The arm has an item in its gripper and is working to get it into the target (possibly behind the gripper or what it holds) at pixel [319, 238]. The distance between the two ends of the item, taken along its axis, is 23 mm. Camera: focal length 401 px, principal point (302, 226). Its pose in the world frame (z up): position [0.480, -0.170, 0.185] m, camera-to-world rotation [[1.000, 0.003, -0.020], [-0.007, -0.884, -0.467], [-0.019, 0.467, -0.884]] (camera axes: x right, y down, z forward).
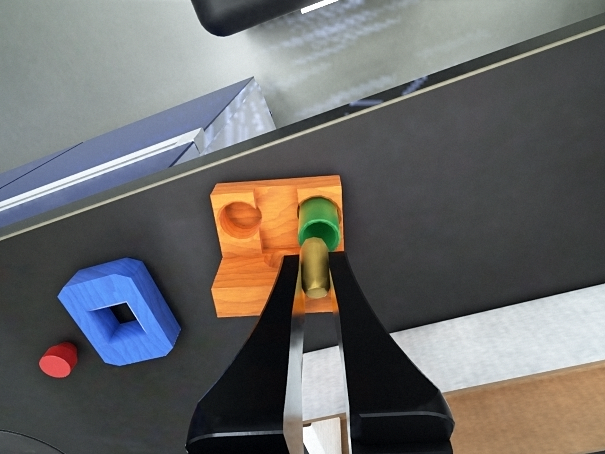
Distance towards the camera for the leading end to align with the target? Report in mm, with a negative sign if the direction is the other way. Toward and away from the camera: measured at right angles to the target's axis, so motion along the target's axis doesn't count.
-1.6
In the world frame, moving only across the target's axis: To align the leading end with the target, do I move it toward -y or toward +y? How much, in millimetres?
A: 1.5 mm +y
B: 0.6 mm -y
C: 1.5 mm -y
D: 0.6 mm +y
C
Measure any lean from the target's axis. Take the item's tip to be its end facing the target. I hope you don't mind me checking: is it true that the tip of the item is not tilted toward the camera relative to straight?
No
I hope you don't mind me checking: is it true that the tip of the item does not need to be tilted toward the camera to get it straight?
Yes
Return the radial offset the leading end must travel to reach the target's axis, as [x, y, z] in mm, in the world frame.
[2.3, -1.5, 0.0]
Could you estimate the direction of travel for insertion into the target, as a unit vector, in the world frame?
[0.00, 0.00, -1.00]
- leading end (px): (313, 243)
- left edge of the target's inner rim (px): (300, 238)
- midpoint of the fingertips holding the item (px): (315, 270)
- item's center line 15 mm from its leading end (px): (315, 274)
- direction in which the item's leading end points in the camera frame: [-0.02, -0.79, 0.61]
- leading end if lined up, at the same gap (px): (319, 246)
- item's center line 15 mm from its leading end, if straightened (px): (314, 263)
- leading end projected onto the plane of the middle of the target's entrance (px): (313, 235)
